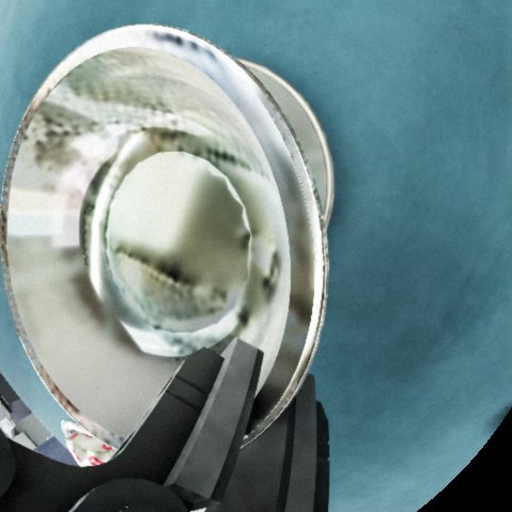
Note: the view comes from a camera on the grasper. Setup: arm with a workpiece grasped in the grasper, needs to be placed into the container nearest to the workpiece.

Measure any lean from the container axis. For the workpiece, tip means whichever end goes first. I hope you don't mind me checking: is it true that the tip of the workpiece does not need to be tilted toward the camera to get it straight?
Yes

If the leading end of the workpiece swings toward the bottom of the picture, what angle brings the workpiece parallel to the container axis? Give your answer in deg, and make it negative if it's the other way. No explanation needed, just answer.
-8

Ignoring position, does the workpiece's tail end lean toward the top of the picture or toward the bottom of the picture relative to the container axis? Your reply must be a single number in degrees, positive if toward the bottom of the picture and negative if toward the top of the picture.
-8

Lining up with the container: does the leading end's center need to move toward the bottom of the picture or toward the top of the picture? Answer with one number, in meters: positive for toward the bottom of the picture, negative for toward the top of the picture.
-0.0227
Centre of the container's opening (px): (192, 184)
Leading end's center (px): (165, 244)
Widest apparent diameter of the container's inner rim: 246 px
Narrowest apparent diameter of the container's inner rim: 227 px
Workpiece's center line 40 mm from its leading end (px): (77, 255)
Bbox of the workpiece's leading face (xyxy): [102, 142, 263, 340]
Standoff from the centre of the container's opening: 0.0348 m
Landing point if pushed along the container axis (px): (201, 229)
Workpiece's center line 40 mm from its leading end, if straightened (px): (91, 273)
